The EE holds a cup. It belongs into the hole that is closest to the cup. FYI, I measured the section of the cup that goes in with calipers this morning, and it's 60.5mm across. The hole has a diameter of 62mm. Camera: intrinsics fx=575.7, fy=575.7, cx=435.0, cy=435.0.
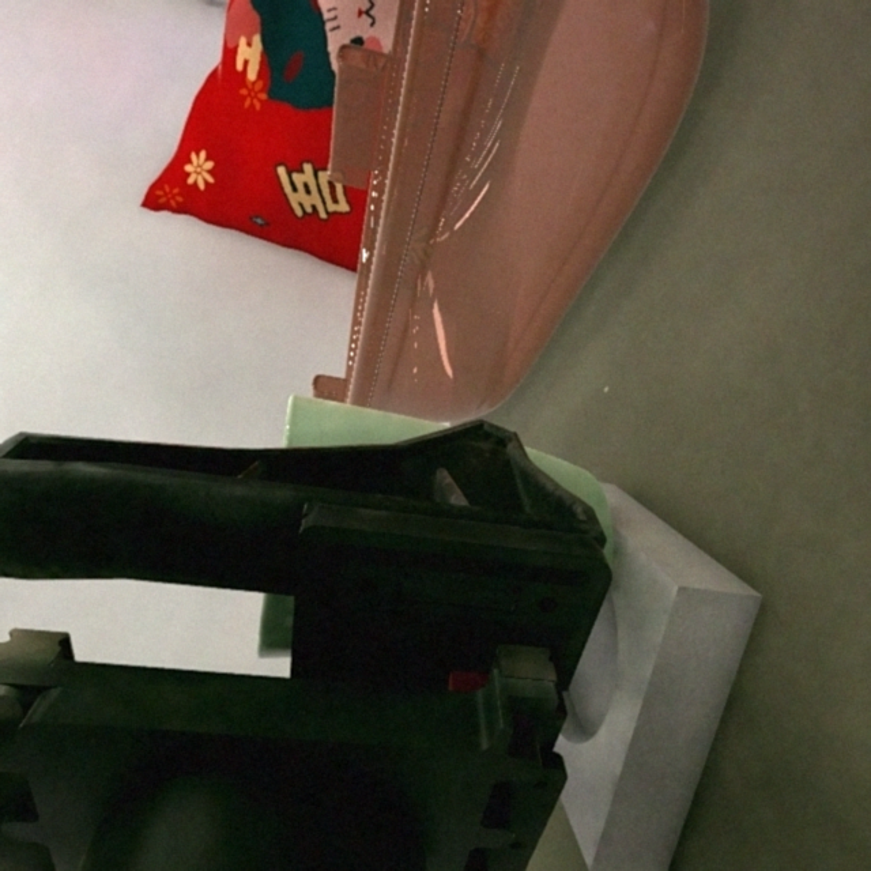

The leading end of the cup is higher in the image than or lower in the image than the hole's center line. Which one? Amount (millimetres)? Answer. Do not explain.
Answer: Higher, 31.9 mm
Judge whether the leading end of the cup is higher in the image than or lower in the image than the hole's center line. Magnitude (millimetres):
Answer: Higher, 31.9 mm
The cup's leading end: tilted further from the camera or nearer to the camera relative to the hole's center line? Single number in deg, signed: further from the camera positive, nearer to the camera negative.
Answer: 4
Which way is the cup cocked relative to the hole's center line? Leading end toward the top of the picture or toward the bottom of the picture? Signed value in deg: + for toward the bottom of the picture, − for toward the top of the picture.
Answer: -3
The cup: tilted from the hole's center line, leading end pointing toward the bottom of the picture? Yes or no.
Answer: No
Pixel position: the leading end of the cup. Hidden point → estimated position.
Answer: (572, 546)
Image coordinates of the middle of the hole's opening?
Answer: (572, 641)
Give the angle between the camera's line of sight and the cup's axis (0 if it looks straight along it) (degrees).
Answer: 62 deg
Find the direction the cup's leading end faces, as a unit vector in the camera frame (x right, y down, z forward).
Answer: [0.96, 0.13, 0.25]
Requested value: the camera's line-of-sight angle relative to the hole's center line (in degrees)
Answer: 65 deg
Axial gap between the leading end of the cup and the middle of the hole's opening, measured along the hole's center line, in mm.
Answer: 3.0 mm
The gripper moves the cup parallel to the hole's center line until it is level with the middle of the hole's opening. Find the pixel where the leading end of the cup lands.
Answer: (580, 547)
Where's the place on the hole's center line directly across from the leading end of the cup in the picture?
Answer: (564, 640)
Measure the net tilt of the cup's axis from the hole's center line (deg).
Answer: 5 deg
